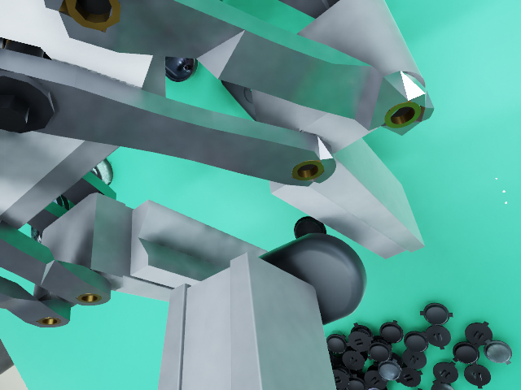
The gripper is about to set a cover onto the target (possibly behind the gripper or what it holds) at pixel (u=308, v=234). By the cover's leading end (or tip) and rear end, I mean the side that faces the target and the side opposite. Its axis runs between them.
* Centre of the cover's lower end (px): [281, 292]
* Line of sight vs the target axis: 27.6 degrees
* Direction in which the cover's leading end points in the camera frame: [0.42, -0.27, 0.87]
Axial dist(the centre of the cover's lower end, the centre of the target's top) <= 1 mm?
No
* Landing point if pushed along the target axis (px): [326, 231]
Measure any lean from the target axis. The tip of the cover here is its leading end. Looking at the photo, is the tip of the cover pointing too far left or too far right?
It's pointing too far right.
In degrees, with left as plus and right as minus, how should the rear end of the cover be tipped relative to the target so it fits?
-2.1°
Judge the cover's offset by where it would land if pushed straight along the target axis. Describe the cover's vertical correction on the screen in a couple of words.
Move it down
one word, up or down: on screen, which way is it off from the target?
up
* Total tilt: 2.1 degrees
